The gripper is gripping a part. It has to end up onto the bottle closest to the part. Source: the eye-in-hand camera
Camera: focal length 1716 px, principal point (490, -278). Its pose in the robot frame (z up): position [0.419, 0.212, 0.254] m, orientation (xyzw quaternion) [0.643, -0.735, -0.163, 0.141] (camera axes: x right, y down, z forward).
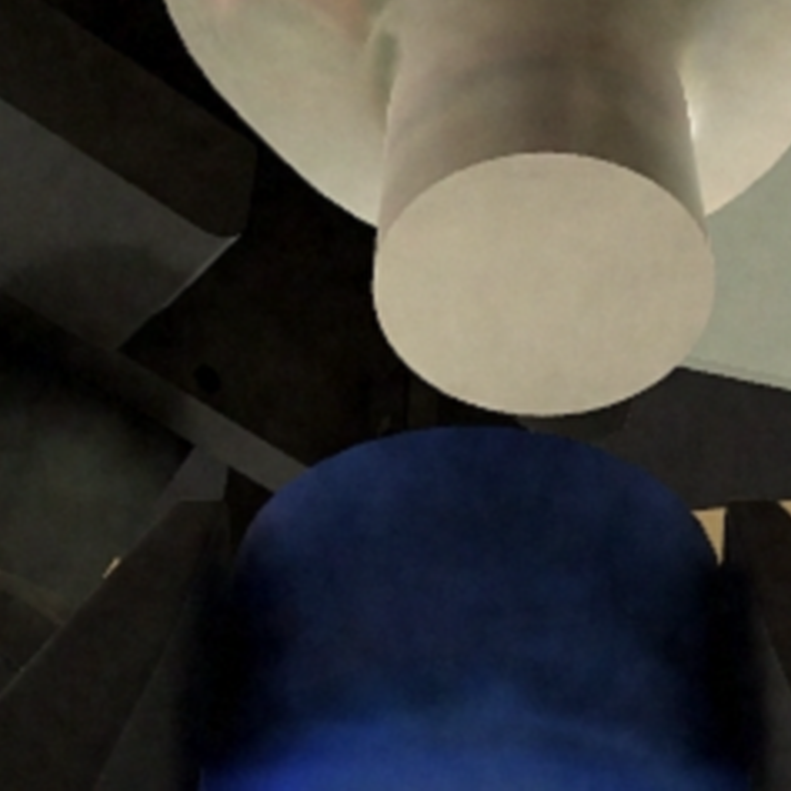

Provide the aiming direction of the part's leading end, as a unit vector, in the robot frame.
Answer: [0.03, 0.00, -1.00]

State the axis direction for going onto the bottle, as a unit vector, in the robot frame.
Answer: [0.00, 0.00, -1.00]

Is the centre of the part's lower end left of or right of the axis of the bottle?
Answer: left

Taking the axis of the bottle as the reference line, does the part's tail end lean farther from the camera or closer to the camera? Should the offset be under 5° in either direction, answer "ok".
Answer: ok

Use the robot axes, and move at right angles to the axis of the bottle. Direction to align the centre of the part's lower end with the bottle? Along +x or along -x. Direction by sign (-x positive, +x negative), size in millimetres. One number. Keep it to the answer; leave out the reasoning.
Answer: 0.5
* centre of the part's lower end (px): (477, 597)
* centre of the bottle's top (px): (543, 290)
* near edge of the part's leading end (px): (472, 423)
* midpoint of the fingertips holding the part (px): (476, 584)
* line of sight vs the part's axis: 54°
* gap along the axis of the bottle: 24.6 mm
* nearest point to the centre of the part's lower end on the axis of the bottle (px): (555, 597)
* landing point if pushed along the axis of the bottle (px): (480, 290)
